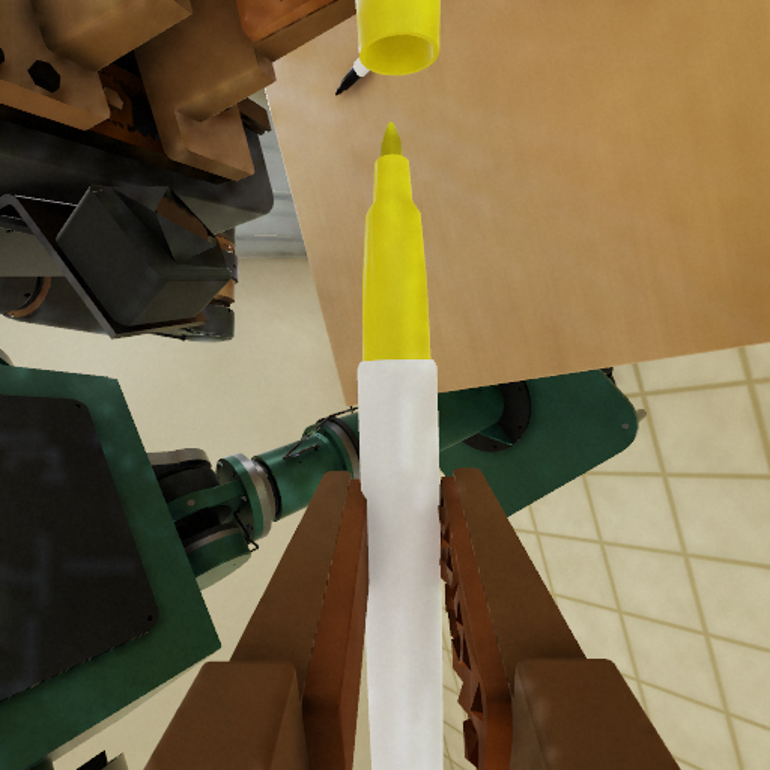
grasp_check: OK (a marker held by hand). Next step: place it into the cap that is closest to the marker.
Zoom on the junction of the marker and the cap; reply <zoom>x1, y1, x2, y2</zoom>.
<zoom>170, 0, 550, 380</zoom>
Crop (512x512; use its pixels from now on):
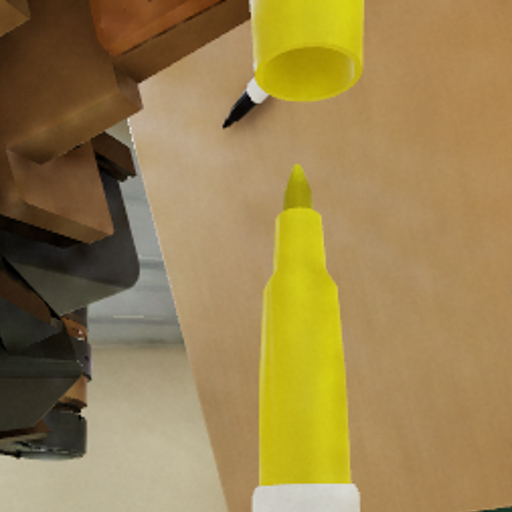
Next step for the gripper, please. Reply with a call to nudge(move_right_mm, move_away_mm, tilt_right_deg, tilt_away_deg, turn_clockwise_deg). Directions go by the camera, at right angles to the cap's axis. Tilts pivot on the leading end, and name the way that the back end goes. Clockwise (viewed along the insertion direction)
nudge(1.6, 9.0, 0, 14, 0)
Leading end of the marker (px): (297, 167)
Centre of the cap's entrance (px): (308, 74)
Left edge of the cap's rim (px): (261, 77)
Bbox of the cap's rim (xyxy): [261, 46, 355, 98]
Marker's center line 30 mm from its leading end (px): (303, 433)
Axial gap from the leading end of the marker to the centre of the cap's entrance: 13.0 mm
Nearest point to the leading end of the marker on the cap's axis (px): (311, 193)
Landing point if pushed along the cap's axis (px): (292, 29)
